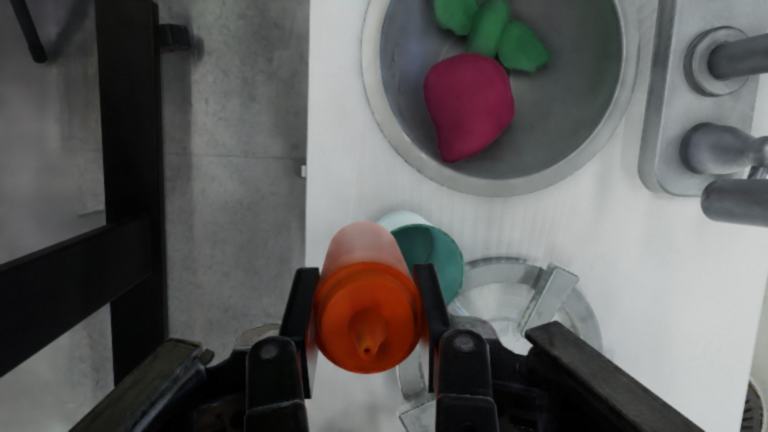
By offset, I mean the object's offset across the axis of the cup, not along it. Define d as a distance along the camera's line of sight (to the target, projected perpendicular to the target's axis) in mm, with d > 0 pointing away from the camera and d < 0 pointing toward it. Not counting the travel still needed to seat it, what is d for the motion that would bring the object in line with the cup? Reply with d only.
16
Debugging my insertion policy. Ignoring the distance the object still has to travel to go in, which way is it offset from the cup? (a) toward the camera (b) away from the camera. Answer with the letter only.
a
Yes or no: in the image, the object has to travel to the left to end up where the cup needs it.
No
